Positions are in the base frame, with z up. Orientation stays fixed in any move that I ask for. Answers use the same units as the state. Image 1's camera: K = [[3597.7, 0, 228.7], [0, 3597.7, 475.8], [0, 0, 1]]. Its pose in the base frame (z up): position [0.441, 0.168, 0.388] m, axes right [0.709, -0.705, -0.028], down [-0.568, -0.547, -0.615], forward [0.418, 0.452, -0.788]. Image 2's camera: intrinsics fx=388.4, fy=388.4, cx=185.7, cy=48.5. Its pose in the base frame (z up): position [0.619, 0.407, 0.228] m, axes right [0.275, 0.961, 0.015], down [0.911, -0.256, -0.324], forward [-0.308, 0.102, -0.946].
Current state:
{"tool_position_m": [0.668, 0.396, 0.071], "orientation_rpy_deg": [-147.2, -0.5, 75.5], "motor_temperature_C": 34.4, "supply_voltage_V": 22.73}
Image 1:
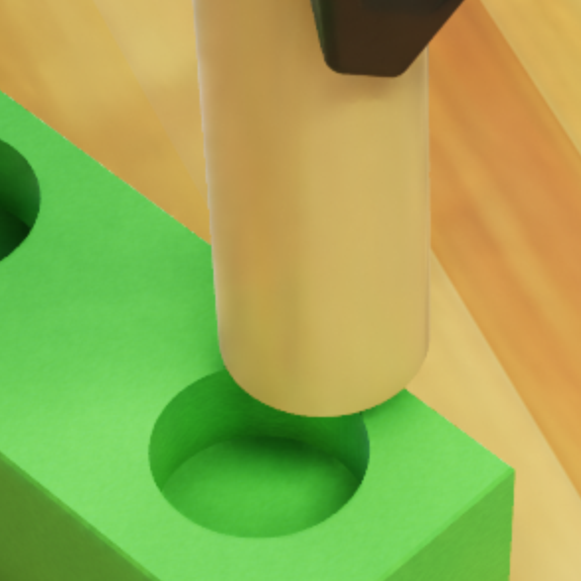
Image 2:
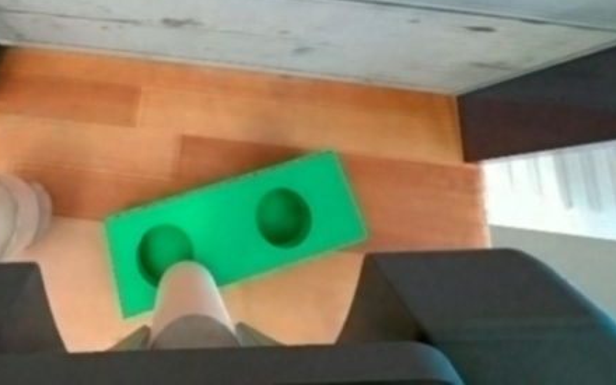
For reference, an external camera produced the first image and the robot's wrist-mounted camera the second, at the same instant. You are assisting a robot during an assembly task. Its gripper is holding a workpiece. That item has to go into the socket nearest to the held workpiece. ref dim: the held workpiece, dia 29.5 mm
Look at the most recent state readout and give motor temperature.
34.4 C

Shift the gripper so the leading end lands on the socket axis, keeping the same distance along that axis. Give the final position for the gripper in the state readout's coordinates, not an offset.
[0.649, 0.390, 0.071]
